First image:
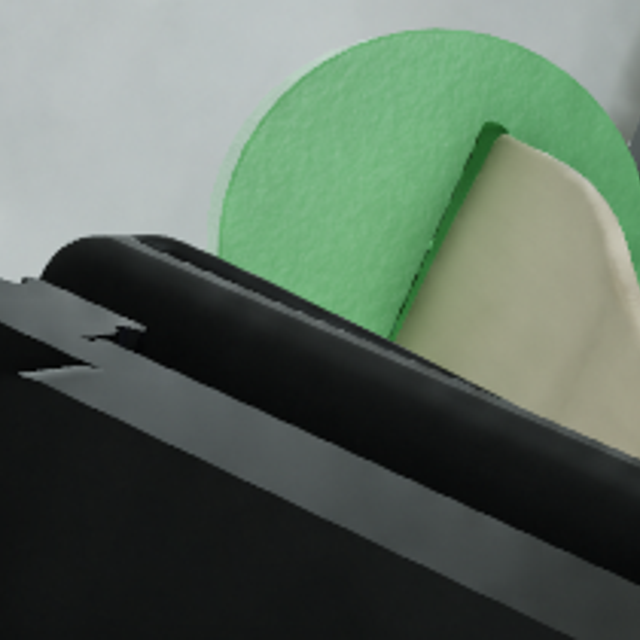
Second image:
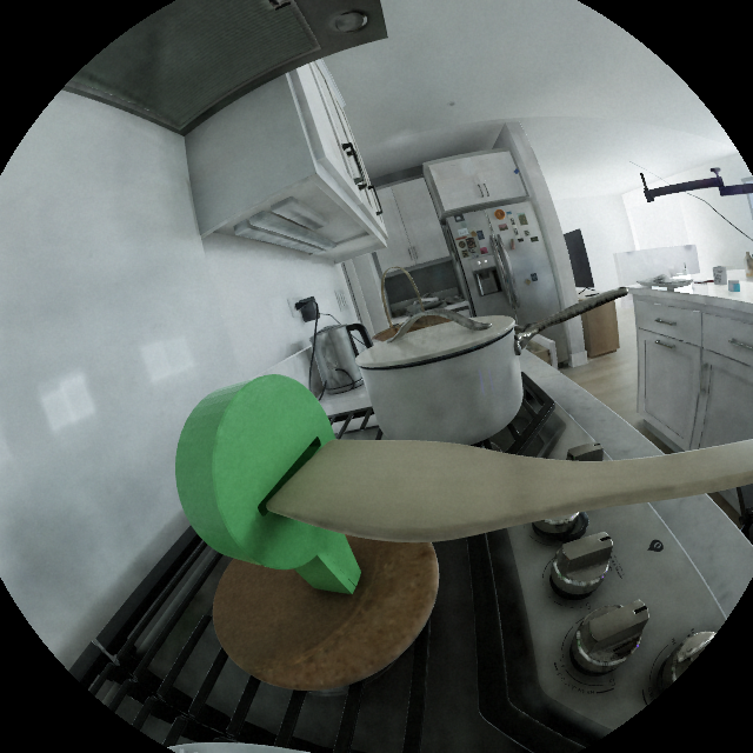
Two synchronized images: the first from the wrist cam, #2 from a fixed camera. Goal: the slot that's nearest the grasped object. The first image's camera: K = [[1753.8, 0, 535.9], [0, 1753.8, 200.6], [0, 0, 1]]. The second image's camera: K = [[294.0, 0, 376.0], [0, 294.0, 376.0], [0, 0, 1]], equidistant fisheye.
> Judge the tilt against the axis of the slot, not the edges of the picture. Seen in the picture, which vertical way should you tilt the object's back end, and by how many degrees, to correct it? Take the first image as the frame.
Up, 9°
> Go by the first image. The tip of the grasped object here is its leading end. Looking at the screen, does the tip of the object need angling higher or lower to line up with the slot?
Lower
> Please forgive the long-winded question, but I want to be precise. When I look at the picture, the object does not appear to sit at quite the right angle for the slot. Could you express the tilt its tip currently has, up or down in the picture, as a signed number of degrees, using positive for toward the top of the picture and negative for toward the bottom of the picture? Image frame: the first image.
+9°
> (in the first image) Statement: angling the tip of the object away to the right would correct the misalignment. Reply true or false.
true
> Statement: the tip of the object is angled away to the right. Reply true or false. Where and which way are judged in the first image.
false
